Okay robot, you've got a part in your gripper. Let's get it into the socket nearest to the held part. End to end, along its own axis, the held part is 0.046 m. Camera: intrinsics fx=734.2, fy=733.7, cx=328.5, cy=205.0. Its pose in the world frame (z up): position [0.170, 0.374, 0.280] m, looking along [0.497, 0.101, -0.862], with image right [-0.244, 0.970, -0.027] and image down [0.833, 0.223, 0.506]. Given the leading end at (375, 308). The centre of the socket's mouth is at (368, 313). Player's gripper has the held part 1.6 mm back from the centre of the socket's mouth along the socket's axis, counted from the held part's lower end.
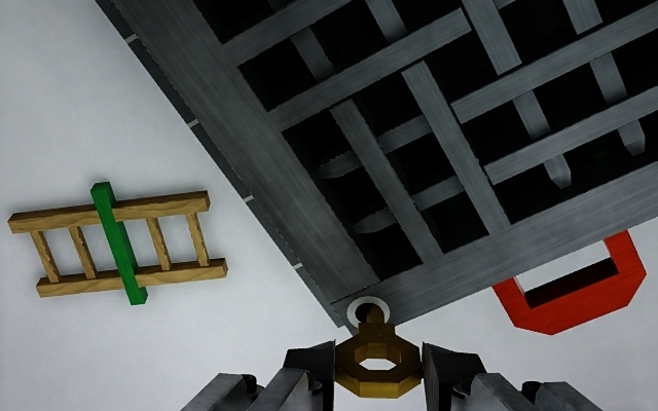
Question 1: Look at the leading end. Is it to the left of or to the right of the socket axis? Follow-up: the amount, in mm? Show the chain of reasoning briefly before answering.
Leading end at (375, 308), socket at (368, 313)
Gap along the axis ≈ 1.6 mm
Pushed straight in, it lands at (375, 306)
Its miss has a component of 7.0 px to the right
Scale that way ≈ 2.86 px/mm
Offset = 7.0 / 2.86 = 2.4 mm
Answer: right, 2.4 mm
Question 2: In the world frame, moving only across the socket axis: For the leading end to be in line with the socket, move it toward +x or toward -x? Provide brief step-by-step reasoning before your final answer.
Move to the right ≈ -2.4 mm, along [-0.30, 0.95, 0.00]
Move away from the viewer ≈ 3.1 mm, along [0.95, 0.30, 0.00]
x: -2.4 × -0.3 + 3.1 × 0.95 = 3.7 mm
Answer: +x
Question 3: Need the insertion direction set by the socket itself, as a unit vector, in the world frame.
[0.00, 0.00, -1.00]
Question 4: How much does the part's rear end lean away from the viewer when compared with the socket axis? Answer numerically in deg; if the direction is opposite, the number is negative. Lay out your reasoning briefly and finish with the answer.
If it were straight, the part would be seen about 38° from end-on
It's seen about 31° from end-on
Its rear end leans 38 - 31 = 7° toward the viewer, so its leading end points away from the viewer
Answer: -7
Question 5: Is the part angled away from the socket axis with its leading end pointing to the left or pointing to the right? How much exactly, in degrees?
0 degrees
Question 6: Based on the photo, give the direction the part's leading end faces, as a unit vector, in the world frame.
[0.12, 0.04, -0.99]
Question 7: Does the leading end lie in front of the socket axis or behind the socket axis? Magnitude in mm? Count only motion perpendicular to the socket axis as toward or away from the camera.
in front, 3.1 mm
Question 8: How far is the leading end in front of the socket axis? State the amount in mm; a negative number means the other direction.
3.1
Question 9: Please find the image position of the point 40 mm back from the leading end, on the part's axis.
(378, 379)
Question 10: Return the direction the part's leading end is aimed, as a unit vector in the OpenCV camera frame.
[0.04, -0.39, 0.92]
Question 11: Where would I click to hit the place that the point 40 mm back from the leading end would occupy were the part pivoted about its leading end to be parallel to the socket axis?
(378, 392)
